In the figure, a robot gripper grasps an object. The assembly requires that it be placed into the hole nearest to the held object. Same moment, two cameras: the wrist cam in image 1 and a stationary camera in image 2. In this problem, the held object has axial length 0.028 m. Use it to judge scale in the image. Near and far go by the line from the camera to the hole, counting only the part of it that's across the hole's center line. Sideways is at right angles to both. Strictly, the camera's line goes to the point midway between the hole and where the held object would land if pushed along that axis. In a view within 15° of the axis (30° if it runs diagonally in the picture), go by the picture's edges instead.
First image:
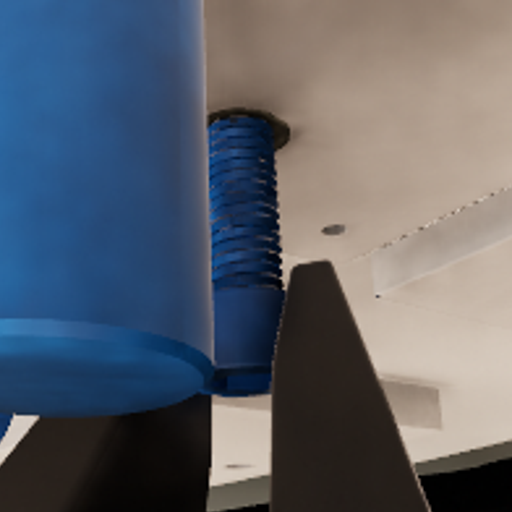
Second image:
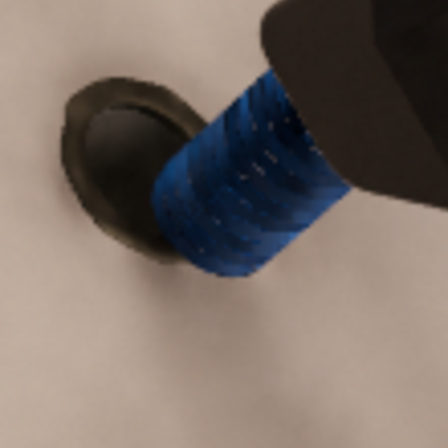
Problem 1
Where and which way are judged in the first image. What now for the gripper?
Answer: Move the object 4.6 mm further from the camera. Then push it straight in.
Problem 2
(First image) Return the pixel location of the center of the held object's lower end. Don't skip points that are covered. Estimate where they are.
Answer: (236, 133)
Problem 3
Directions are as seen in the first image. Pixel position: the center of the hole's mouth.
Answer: (235, 137)
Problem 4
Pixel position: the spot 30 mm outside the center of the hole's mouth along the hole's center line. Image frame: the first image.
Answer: (247, 390)
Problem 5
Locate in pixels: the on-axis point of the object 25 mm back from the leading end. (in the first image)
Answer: (246, 353)
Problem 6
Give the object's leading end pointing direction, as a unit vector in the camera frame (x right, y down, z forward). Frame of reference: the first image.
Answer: [-0.04, -0.92, 0.39]
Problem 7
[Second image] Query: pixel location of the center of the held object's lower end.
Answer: (211, 217)
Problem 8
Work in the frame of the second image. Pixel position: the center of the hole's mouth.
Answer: (150, 169)
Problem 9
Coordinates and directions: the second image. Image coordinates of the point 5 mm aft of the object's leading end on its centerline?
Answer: (259, 174)
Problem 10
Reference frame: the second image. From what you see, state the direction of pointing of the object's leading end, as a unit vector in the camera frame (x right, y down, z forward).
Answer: [-0.53, 0.46, 0.71]
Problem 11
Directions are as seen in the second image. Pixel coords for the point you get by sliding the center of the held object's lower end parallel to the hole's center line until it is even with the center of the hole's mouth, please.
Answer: (189, 237)
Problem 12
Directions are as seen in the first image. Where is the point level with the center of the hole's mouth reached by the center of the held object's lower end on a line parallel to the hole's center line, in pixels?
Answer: (235, 116)
